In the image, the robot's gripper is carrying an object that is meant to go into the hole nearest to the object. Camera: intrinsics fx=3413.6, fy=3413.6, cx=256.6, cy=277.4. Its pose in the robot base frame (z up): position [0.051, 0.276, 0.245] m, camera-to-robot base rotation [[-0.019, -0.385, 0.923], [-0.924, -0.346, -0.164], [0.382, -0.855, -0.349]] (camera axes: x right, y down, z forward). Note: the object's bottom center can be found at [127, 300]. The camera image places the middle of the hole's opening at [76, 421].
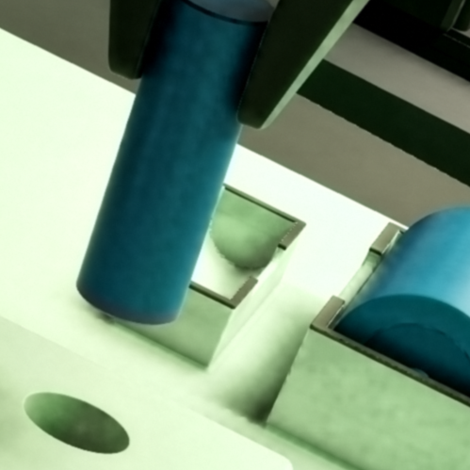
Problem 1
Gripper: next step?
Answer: Tilt the object's top 5 degrees right and 2 degrees away from the camera, pivoting on its bottom. Move the object 1.6 mm towards the camera. Then guide it straight in.

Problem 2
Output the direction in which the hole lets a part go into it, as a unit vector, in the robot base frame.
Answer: [0.00, 0.00, -1.00]

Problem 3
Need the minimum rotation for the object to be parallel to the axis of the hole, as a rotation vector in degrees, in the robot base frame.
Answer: [5, 2, 0]

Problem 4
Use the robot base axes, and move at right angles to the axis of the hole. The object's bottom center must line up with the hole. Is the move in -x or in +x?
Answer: -x

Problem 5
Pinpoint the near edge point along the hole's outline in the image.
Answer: [67, 443]

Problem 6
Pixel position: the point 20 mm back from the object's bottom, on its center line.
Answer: [166, 181]

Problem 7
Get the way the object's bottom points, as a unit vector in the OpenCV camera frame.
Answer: [-0.30, 0.87, 0.39]

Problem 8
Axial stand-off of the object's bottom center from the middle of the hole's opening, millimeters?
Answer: 20.5 mm

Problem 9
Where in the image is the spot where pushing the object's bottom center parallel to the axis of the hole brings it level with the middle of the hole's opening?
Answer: [76, 417]

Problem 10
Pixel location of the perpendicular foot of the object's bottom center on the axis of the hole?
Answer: [127, 305]

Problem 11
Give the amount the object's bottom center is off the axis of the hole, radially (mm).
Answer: 1.7
